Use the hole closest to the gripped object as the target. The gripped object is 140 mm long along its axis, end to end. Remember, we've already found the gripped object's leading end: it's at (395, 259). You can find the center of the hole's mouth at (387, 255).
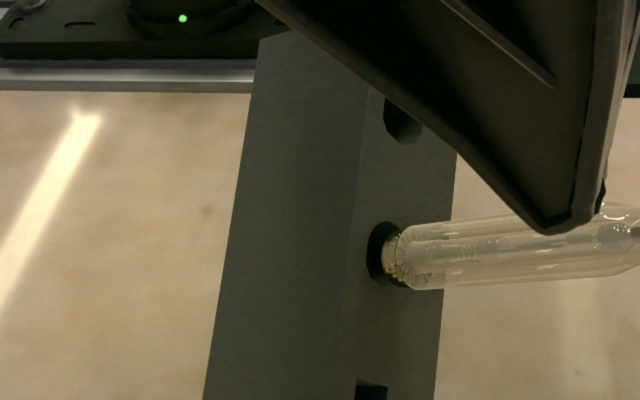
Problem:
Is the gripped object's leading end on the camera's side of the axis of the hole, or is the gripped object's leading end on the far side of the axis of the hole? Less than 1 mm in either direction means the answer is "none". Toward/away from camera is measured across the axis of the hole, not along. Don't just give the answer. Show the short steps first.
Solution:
Leading end at (395, 259), hole at (387, 255)
Gap along the axis ≈ 5.6 mm
Pushed straight in, it lands at (375, 261)
Its miss has a component of 11.7 px towards the camera
Scale that way ≈ 2.69 px/mm
Offset = 11.7 / 2.69 = 4.3 mm
=> camera's side
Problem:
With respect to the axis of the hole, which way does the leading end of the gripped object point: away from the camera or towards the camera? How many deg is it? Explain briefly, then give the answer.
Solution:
If it were straight, the gripped object would be seen about 52° from end-on
It's seen about 52° from end-on
Its rear end leans 52 - 52 = 0°
=> 0°
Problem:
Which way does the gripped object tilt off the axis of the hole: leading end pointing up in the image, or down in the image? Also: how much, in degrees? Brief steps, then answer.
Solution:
Leading end at (395, 259)
50 mm back along its center line: (600, 239)
If it were straight, that would be at (603, 247)
The difference has a component of 8.6 px up in the image
At about 5.26 px/mm, that's 8.6 / 5.26 = 1.6 mm
Its rear end leans asin(1.6 / 50) = 2° that way, so its leading end points down in the image
=> down, 2°
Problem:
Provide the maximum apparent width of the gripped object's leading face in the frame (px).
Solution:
56 px
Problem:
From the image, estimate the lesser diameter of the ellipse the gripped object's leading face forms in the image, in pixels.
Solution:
35 px
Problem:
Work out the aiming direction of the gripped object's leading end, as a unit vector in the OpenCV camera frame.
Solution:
[-0.73, 0.12, 0.68]
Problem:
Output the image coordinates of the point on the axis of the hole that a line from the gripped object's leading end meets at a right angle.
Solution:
(406, 253)
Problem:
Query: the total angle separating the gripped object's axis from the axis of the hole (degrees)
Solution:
2°
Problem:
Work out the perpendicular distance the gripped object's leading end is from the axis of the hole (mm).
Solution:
4.5 mm
